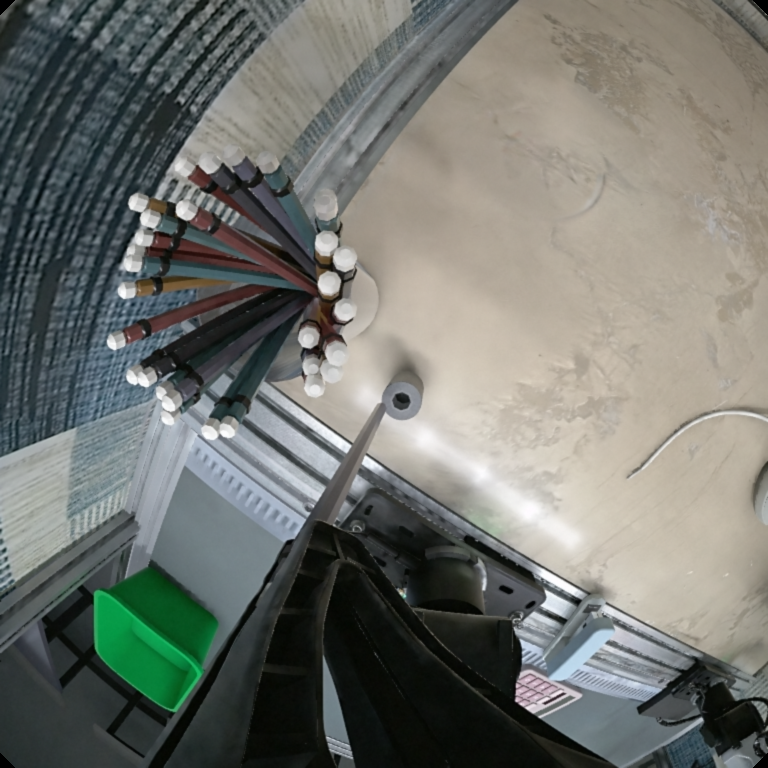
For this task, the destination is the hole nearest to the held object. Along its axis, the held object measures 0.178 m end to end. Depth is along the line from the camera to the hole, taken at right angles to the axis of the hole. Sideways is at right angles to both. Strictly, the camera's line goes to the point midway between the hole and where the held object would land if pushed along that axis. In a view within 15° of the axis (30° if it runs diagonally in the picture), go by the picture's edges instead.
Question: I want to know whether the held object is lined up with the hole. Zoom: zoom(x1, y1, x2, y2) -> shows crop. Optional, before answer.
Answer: zoom(340, 350, 440, 450)
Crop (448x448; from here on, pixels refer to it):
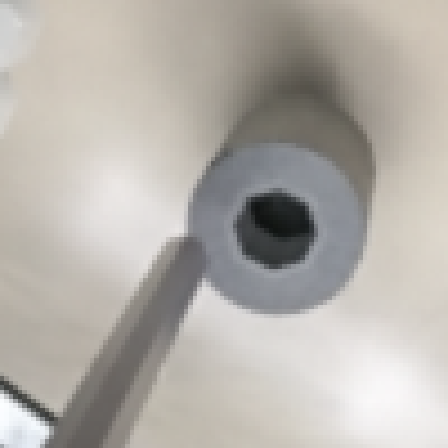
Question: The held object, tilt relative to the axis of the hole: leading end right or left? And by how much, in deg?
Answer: left, 1°
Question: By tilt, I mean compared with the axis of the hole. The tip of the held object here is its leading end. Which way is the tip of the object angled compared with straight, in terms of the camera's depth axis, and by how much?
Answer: Away from the camera, 4°
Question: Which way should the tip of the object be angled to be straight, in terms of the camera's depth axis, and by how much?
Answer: Toward the camera, 4°
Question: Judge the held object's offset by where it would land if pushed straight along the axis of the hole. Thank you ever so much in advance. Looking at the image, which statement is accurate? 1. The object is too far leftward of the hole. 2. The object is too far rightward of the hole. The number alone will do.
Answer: 1
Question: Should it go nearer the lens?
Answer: Yes
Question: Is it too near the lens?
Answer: No
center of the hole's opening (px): (275, 229)
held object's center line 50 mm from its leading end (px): (133, 355)
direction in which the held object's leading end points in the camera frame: [0.11, -0.15, 0.98]
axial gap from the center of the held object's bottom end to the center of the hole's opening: 16 mm
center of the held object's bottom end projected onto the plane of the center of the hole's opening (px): (200, 230)
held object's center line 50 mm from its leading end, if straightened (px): (116, 377)
